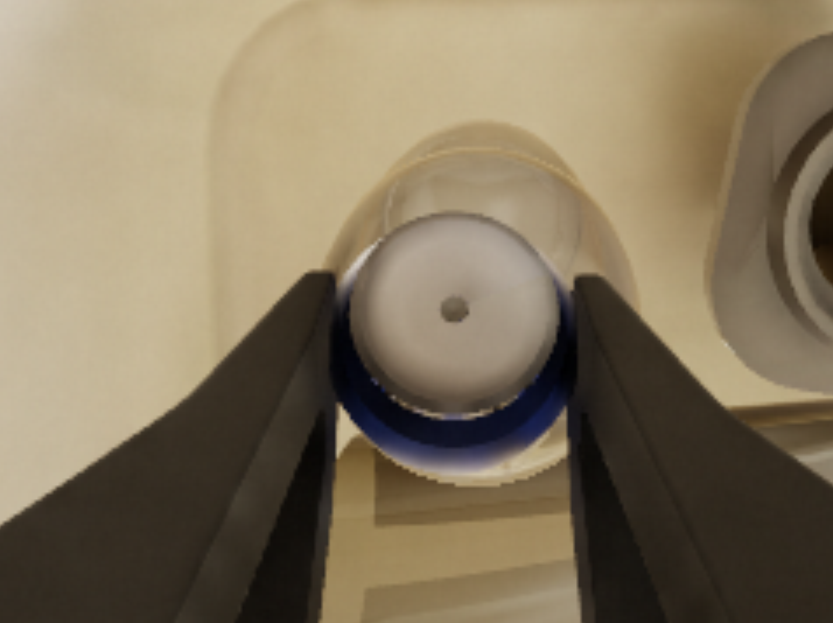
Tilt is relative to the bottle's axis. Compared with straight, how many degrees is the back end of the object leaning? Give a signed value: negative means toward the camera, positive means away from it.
-23°
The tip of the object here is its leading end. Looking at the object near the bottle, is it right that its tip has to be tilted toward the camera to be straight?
Yes
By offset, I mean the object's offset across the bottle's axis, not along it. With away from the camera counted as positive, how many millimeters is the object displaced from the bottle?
-10.9 mm
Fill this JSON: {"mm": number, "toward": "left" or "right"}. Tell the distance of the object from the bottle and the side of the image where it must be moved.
{"mm": 2.8, "toward": "right"}
